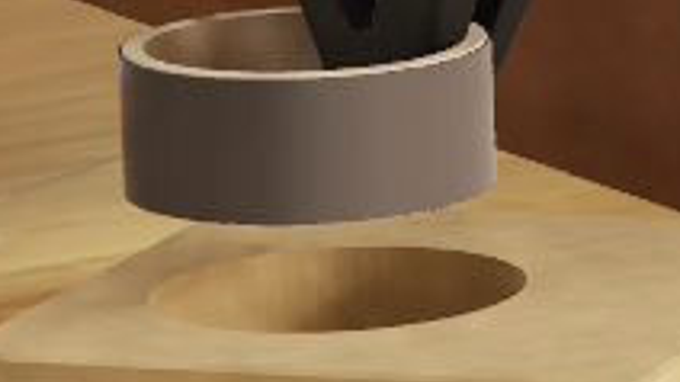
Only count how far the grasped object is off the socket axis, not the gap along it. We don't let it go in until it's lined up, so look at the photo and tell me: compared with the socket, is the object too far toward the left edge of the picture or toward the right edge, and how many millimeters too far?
Toward the left edge, 2.6 mm
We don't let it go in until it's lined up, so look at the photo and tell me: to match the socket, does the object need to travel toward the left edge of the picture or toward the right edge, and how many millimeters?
Toward the right edge, 2.6 mm
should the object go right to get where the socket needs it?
yes
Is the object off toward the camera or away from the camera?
away from the camera
